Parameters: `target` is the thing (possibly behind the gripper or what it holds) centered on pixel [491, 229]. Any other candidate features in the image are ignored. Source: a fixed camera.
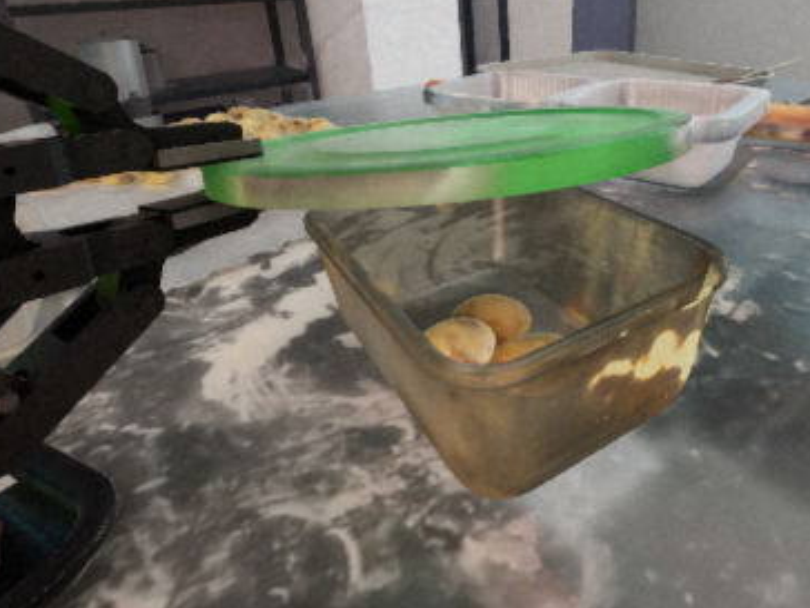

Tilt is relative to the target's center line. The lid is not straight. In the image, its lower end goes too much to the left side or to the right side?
right
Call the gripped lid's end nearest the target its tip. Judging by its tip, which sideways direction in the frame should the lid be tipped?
Left
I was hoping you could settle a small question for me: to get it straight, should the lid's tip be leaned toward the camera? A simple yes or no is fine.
No
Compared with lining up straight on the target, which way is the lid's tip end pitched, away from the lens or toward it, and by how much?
Toward the lens, 9°
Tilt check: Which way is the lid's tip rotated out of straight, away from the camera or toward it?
The tip is rotated 9° toward the camera.
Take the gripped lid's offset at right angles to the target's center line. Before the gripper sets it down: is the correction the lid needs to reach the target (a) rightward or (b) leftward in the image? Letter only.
a
